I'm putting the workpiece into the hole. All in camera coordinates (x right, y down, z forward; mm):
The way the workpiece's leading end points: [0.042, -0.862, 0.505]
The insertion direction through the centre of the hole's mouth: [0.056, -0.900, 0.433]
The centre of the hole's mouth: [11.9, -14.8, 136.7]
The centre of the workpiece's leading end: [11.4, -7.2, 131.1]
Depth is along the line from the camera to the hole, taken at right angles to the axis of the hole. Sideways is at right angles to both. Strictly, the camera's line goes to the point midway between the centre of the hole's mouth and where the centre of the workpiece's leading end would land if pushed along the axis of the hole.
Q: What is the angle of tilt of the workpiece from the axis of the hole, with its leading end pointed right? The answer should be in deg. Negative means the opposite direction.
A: -1
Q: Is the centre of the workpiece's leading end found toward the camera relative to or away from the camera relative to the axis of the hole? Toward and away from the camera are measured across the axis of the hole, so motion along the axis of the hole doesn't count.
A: Toward
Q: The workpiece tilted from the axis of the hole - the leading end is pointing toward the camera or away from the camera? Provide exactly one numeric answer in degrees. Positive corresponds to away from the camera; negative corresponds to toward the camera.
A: +5
